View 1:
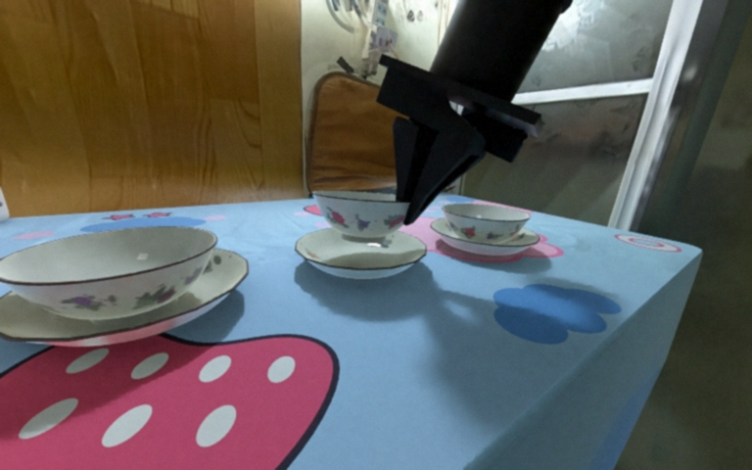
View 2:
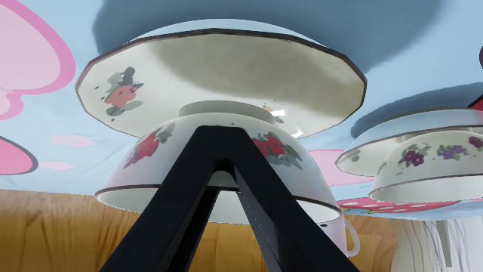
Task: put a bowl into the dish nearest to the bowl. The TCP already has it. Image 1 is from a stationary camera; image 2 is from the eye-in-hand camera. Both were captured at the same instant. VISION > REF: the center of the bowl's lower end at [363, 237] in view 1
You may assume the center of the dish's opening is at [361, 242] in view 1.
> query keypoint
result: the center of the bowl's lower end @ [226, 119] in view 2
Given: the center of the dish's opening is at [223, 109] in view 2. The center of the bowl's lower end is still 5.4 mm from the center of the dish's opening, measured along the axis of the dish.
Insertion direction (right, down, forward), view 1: [-0.04, 0.96, 0.29]
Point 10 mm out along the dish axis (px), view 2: [224, 131]
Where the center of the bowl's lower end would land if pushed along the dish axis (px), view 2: [226, 107]
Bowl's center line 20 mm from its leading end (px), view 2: [223, 167]
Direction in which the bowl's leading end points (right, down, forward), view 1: [-0.07, 0.98, 0.21]

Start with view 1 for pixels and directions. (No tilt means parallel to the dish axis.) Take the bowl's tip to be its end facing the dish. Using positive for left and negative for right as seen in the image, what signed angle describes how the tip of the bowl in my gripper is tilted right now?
2°

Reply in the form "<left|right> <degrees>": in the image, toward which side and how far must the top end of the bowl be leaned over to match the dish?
left 2
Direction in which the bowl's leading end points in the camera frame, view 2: [0.06, -0.95, 0.31]
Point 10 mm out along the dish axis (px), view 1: [362, 232]
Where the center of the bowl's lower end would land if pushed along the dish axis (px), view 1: [363, 243]
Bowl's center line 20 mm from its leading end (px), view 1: [365, 215]

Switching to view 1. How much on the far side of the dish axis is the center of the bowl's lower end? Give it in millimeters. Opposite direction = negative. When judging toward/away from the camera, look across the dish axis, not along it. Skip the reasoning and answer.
-1.9

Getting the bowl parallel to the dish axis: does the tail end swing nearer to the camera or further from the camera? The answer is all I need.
Nearer

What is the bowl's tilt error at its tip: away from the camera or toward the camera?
The tip is off by 5° toward the camera.

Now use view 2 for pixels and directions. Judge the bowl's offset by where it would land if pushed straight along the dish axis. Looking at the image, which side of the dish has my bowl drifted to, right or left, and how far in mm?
Right, 1.1 mm
